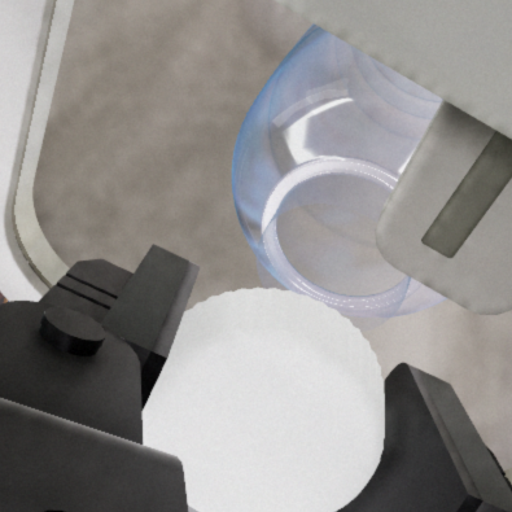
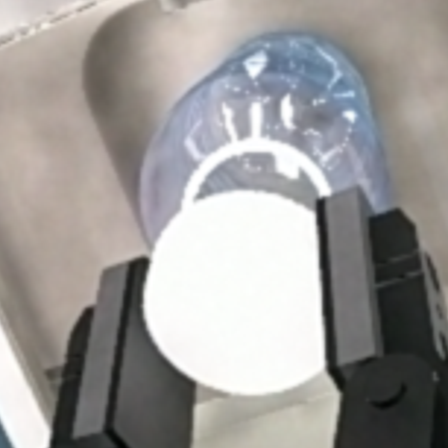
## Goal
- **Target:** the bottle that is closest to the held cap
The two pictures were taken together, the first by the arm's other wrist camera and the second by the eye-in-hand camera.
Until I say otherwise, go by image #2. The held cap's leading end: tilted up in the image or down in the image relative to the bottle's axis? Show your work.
Leading end at (250, 277)
10 mm back along its center line: (244, 313)
If it were straight, that would be at (245, 296)
The difference has a component of 17.9 px down in the image
At about 6.36 px/mm, that's 17.9 / 6.36 = 2.8 mm
Its rear end leans asin(2.8 / 10) = 16° that way, so its leading end points up in the image
So: Up
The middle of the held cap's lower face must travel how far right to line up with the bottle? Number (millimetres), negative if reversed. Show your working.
Leading end at (250, 277), bottle at (258, 216)
Gap along the axis ≈ 41.0 mm
Pushed straight on, it lands at (267, 219)
Its miss has a component of 9.2 px right
Scale that way ≈ 5.1 px/mm
Offset = 9.2 / 5.1 = 1.8 mm
So: -1.8
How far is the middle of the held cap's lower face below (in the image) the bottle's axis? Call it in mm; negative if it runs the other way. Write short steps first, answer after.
Leading end at (250, 277), bottle at (258, 216)
Gap along the axis ≈ 41.0 mm
Pushed straight on, it lands at (267, 219)
Its miss has a component of 3.3 px down in the image
Scale that way ≈ 4.99 px/mm
Offset = 3.3 / 4.99 = 0.7 mm
So: 0.7
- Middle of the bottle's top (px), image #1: (344, 241)
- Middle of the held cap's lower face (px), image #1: (265, 391)
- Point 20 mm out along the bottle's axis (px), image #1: (312, 310)
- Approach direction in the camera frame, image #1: [0.33, -0.65, 0.69]
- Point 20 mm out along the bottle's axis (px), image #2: (249, 241)
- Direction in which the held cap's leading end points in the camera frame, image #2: [0.05, -0.45, 0.89]
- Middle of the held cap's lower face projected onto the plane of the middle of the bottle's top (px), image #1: (340, 231)
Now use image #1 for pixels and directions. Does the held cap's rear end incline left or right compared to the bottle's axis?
Right
